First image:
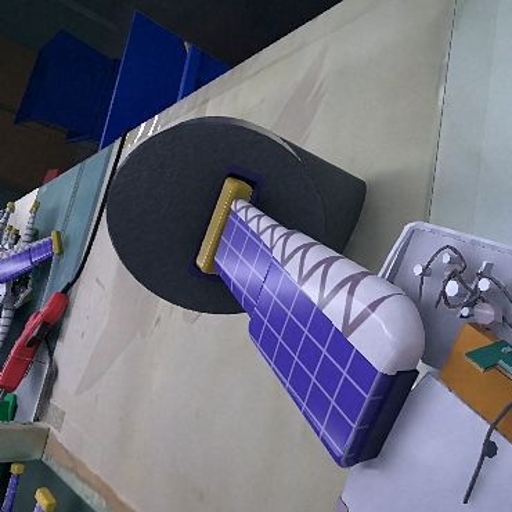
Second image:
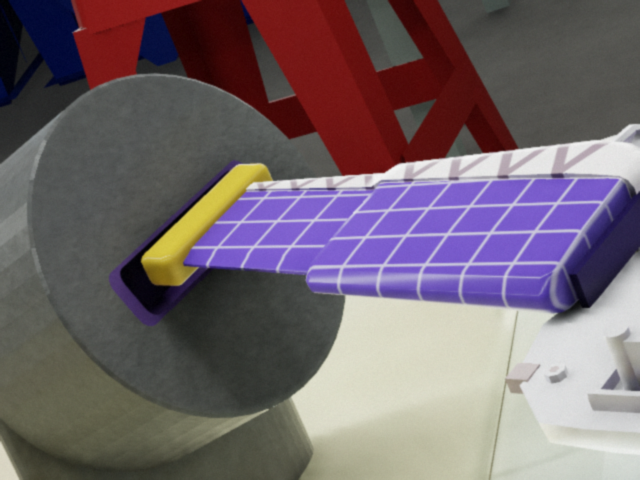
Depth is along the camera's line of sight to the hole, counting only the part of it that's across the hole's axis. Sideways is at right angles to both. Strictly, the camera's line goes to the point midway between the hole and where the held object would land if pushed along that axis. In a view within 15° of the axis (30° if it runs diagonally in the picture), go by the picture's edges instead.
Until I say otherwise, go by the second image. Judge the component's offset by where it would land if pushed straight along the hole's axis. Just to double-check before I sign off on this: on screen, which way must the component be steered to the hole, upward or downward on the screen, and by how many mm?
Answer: Downward, 3 mm

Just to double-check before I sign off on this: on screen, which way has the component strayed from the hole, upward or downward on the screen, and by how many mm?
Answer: Upward, 3 mm

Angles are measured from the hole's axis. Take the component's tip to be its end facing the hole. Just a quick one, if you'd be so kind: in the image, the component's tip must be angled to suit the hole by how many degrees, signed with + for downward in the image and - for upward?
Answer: +24°

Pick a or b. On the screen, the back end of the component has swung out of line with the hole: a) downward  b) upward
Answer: a

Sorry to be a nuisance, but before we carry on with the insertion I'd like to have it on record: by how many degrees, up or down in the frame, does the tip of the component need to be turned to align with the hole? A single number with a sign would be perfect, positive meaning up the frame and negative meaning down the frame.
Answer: -24°

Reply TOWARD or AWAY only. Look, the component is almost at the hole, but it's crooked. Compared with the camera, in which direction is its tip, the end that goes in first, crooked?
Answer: TOWARD
